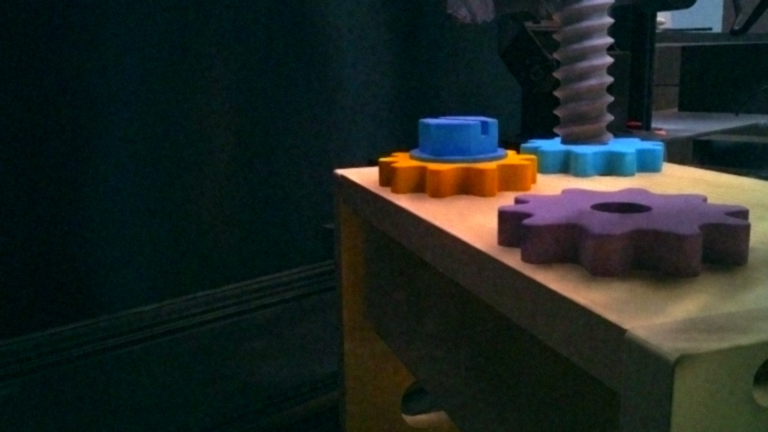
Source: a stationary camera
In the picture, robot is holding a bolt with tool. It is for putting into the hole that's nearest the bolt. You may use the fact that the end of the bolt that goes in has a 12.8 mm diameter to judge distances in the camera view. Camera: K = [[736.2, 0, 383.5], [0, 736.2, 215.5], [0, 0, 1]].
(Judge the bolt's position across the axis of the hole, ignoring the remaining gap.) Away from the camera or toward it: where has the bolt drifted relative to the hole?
Toward it
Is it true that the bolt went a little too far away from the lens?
No
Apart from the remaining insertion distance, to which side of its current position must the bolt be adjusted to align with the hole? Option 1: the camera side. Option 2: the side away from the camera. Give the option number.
2
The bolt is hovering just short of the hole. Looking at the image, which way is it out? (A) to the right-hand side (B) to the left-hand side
B
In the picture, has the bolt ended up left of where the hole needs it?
Yes
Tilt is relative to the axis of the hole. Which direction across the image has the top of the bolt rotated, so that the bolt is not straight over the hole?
Left
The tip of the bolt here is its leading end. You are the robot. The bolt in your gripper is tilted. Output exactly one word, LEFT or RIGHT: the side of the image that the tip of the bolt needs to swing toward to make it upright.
LEFT
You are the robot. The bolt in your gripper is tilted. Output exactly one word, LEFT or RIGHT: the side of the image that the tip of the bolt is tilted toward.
RIGHT
